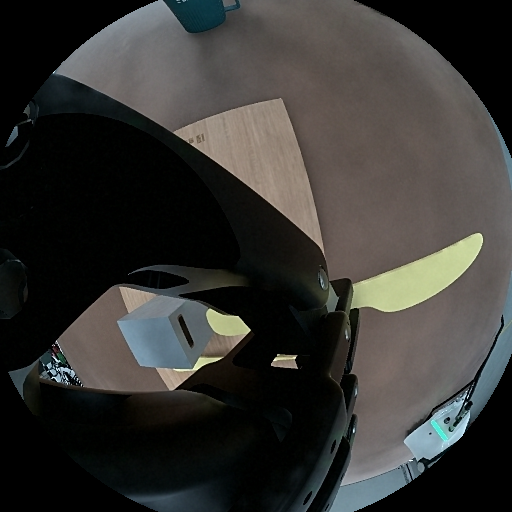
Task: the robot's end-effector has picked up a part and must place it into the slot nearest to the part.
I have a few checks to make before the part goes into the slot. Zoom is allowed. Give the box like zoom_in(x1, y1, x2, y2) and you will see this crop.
zoom_in(150, 280, 270, 400)
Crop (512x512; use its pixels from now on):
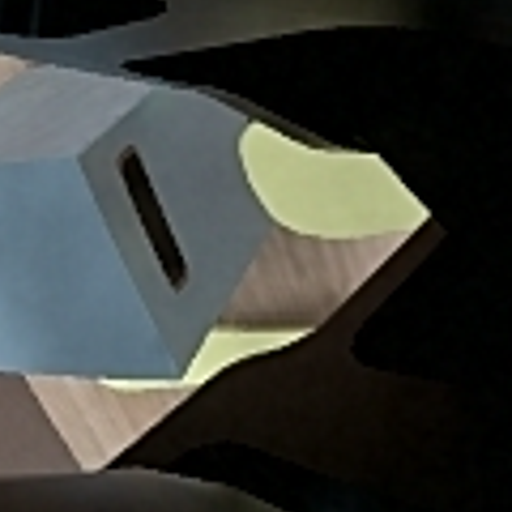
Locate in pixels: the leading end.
(254, 182)
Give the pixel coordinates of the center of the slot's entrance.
(154, 221)
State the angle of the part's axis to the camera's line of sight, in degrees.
48 degrees
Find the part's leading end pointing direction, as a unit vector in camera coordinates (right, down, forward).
[-0.87, 0.29, 0.40]
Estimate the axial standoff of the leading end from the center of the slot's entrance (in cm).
2.55 cm
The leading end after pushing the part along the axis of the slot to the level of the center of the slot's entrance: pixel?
(124, 196)
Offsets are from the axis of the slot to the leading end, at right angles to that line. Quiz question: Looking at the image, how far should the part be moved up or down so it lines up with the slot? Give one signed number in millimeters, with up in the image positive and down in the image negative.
-4.8 mm
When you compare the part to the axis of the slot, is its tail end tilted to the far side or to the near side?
Near side
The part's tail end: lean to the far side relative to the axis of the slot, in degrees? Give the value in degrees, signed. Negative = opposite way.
-16
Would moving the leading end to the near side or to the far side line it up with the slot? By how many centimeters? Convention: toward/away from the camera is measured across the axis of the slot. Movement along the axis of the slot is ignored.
Far side, 0.83 cm
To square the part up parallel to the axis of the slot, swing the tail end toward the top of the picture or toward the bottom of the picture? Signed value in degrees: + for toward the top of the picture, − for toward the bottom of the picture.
1
